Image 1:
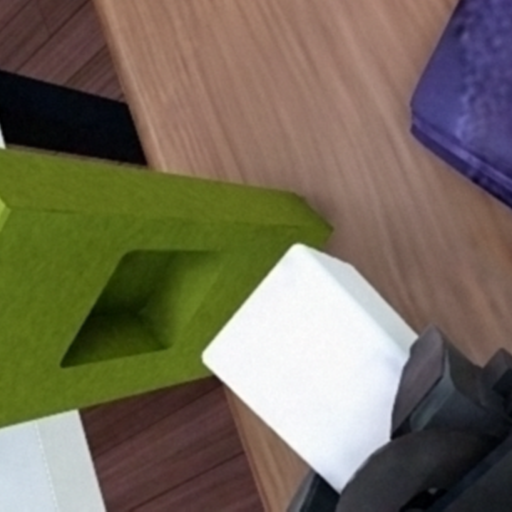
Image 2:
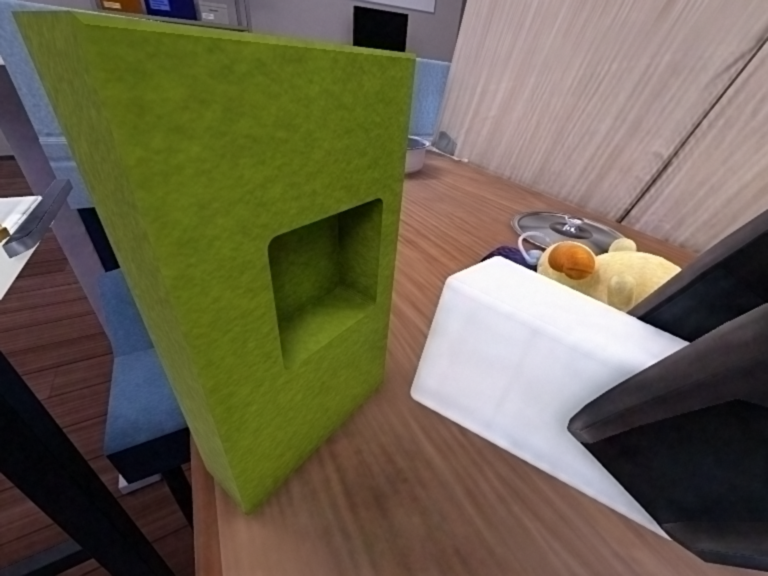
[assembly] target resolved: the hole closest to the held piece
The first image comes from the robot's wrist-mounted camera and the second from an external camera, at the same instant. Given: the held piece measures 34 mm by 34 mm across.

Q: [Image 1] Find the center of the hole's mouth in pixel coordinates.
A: [152, 305]
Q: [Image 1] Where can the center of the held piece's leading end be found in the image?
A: [280, 304]
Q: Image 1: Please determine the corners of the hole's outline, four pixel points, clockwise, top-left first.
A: [126, 249], [234, 250], [172, 348], [55, 369]
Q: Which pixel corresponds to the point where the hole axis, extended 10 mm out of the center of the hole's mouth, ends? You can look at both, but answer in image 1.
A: [174, 332]
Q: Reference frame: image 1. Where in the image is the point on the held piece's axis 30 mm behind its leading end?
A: [365, 391]
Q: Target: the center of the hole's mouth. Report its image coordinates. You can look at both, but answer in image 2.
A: [335, 282]
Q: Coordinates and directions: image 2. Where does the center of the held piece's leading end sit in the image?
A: [454, 320]
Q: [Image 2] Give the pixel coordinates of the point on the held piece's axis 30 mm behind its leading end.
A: [571, 379]
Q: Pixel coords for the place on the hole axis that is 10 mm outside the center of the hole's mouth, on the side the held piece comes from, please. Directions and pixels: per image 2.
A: [367, 298]
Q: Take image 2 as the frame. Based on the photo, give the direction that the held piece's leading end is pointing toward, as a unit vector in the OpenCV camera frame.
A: [-0.79, -0.40, 0.47]
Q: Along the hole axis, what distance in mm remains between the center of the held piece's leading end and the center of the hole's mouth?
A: 24.4 mm
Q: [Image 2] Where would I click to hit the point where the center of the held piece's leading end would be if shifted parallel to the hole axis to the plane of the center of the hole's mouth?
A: [381, 285]
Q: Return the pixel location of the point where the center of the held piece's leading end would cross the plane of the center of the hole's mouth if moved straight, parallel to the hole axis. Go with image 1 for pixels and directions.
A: [220, 243]
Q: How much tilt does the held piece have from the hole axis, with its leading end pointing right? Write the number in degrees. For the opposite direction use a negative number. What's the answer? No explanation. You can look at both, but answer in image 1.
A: 0
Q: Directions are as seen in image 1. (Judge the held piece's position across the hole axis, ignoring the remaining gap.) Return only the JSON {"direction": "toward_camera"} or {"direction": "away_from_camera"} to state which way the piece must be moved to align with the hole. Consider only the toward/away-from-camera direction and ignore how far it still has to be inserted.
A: {"direction": "away_from_camera"}
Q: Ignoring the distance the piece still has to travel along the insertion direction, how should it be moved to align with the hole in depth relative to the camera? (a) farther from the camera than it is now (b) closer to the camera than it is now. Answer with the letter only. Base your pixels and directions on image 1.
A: a
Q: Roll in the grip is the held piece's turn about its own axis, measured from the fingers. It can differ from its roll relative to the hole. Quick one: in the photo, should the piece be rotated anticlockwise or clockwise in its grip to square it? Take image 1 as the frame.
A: It should be rotated anticlockwise in its grip.
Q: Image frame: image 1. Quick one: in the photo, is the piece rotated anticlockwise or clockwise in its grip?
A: It's rotated clockwise in its grip.
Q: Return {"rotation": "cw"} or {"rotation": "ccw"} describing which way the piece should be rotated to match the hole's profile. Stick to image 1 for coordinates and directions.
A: {"rotation": "ccw"}
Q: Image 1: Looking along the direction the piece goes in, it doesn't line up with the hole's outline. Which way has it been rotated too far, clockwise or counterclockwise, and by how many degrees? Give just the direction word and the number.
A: clockwise 13
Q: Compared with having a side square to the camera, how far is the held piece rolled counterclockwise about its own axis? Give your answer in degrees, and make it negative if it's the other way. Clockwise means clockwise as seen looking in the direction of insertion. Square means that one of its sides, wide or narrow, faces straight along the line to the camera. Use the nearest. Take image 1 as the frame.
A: 15
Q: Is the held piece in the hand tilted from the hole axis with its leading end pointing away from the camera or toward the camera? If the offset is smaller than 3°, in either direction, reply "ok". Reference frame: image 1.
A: ok
